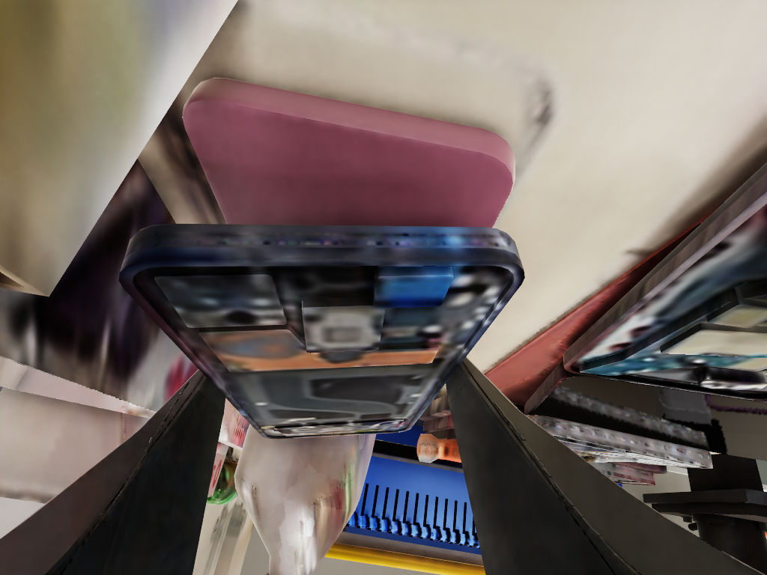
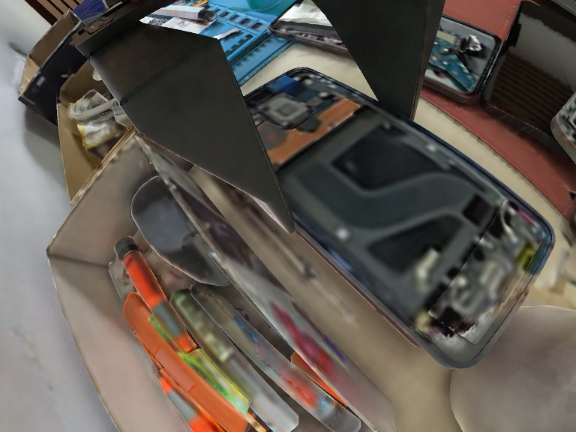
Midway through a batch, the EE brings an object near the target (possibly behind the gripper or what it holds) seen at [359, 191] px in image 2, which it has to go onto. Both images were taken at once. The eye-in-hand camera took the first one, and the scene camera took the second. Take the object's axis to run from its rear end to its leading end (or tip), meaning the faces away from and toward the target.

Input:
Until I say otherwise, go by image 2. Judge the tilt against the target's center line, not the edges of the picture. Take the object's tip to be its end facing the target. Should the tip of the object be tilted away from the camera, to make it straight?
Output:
Yes

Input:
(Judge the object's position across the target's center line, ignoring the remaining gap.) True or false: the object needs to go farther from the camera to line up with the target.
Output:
True

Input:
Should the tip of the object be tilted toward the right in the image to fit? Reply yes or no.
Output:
yes

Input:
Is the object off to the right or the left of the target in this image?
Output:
The right
